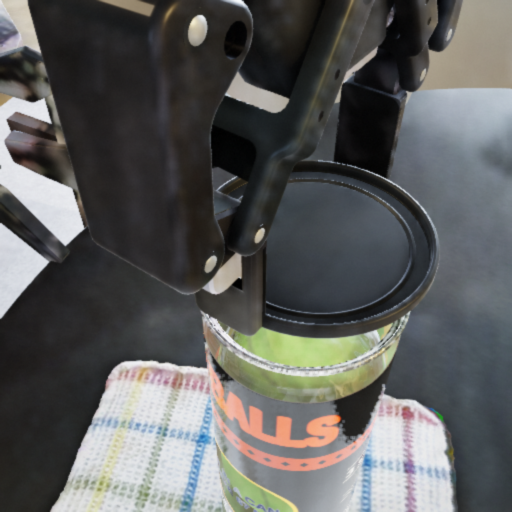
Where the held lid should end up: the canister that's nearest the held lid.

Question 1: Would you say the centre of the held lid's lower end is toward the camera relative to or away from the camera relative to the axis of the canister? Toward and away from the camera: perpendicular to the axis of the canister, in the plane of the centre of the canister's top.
away

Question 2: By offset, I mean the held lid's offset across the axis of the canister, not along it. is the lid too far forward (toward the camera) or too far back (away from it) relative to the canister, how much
too far back, 5 mm

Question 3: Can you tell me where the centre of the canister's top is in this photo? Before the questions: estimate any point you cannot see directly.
(303, 281)

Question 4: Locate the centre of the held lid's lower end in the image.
(313, 242)

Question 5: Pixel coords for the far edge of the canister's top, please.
(310, 211)

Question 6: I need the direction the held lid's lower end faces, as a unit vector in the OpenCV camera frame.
[0.00, 0.71, 0.71]

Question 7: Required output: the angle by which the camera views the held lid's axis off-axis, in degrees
46 degrees

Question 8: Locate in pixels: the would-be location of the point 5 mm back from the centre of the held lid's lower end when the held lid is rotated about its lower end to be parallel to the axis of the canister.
(314, 231)

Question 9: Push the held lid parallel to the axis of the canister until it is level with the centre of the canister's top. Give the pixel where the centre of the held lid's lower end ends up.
(310, 271)
